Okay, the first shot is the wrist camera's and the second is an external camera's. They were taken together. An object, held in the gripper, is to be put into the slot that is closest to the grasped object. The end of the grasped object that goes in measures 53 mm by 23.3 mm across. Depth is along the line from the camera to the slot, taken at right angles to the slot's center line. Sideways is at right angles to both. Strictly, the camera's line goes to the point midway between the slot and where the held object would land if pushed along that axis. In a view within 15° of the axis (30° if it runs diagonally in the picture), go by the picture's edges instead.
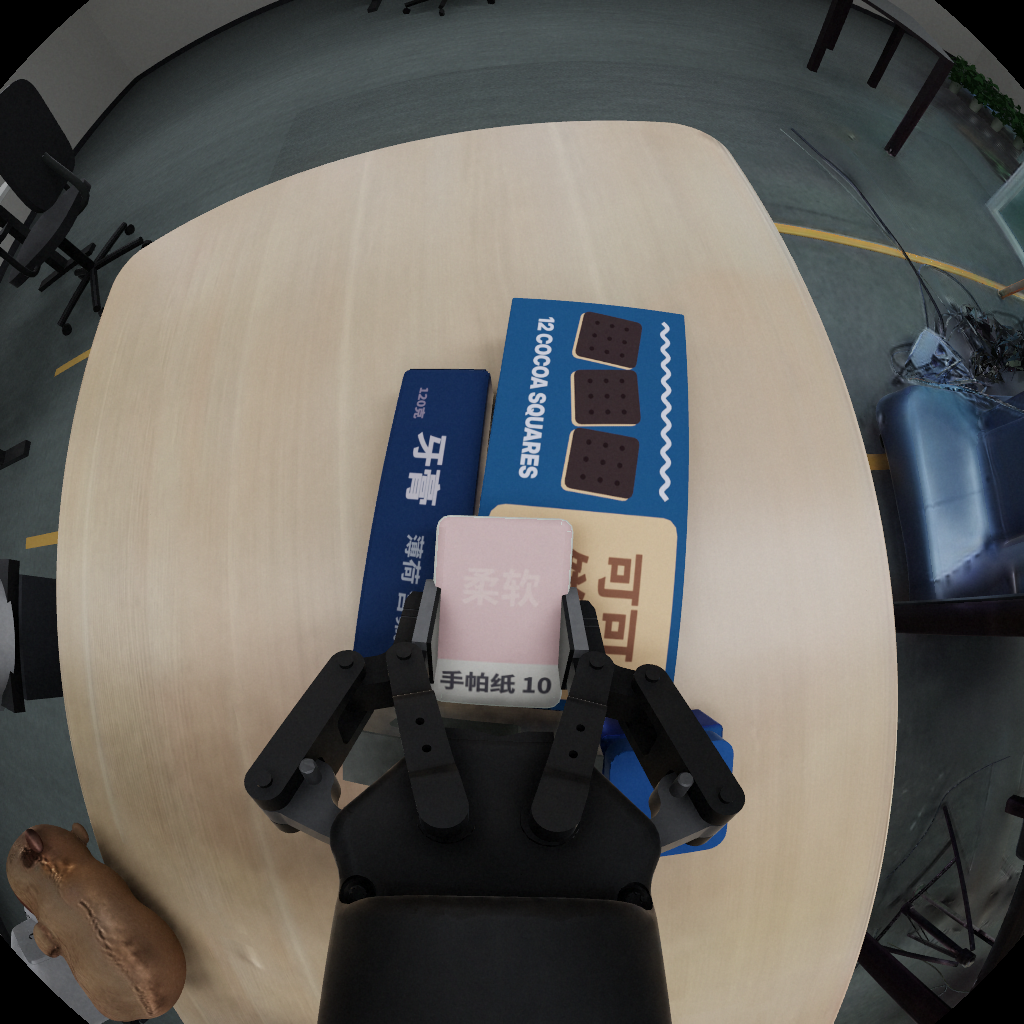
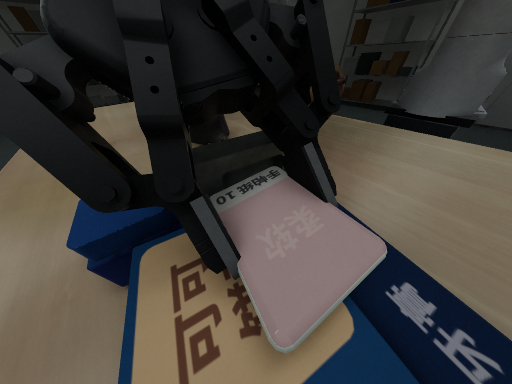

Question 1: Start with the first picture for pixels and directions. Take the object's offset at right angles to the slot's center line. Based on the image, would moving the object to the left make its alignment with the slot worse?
No
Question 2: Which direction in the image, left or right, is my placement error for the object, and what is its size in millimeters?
Right, 15 mm
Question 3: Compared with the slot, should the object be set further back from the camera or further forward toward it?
Further back
